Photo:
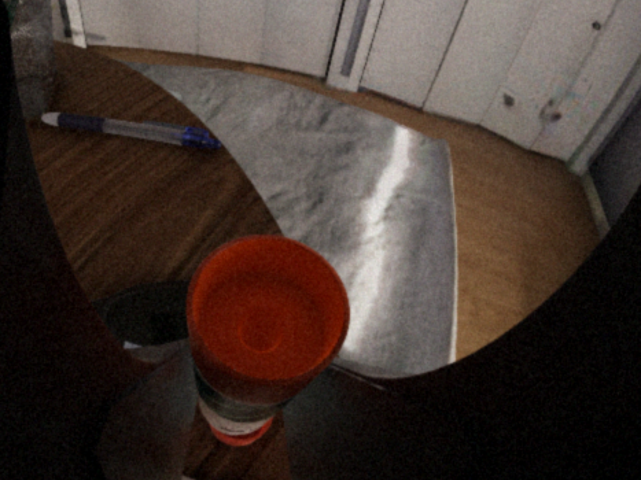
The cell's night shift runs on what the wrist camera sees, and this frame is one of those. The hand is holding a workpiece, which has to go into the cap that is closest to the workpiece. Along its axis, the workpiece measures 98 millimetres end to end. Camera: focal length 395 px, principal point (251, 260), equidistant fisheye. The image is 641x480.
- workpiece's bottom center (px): (234, 405)
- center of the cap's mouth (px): (240, 409)
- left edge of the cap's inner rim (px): (209, 408)
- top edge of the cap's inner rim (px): (240, 380)
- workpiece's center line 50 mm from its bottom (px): (244, 375)
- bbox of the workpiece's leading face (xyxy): [203, 376, 264, 435]
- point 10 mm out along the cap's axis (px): (241, 405)
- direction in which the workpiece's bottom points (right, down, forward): [-0.10, 0.50, 0.86]
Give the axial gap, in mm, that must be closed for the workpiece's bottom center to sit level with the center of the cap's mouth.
Unclear from nearly end-on: probably 1 to 18 mm. A side view would settle it.
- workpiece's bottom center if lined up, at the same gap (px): (240, 408)
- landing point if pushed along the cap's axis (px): (233, 406)
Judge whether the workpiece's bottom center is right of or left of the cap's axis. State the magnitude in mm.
left, 3 mm
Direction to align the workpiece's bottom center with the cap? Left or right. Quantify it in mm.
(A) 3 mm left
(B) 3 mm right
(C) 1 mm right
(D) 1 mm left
B
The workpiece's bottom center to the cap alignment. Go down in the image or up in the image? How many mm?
down, 1 mm
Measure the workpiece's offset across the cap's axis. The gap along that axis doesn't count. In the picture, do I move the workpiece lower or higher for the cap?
Move it lower in the picture.
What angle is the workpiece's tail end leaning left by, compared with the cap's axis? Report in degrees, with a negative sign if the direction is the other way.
-1.1
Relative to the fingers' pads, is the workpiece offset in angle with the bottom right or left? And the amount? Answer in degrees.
left, 0.1°
